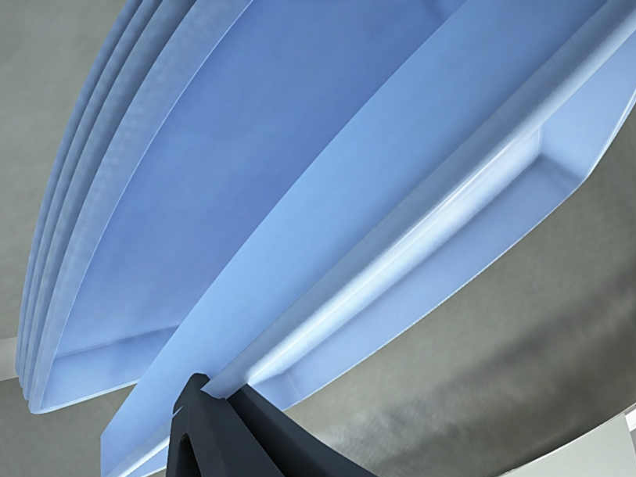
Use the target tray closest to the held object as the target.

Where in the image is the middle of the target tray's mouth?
x=274, y=267
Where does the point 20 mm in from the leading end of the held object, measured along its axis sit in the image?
x=355, y=324
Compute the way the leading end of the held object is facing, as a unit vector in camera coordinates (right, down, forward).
[-0.50, -0.81, 0.30]
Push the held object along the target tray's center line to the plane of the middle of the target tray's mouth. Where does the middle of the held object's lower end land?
x=309, y=251
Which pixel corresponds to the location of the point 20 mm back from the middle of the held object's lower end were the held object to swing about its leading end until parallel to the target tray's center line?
x=353, y=325
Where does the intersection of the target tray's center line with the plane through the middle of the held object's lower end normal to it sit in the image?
x=296, y=307
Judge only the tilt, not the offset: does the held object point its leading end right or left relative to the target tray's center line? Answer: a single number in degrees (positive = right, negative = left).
-3
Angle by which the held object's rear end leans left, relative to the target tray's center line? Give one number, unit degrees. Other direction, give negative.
-3
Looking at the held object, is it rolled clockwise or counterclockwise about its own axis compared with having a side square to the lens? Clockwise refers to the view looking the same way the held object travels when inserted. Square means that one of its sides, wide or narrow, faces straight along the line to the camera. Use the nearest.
Counterclockwise
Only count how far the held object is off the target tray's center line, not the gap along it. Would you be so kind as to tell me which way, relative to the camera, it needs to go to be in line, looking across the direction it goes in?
Toward the camera
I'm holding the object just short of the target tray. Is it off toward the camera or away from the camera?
It's off away from the camera.
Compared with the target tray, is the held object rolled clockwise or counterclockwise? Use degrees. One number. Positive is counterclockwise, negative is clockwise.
-1
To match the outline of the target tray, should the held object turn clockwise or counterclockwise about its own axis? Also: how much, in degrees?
1 degree counterclockwise
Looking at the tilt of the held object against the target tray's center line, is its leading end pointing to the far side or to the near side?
Far side
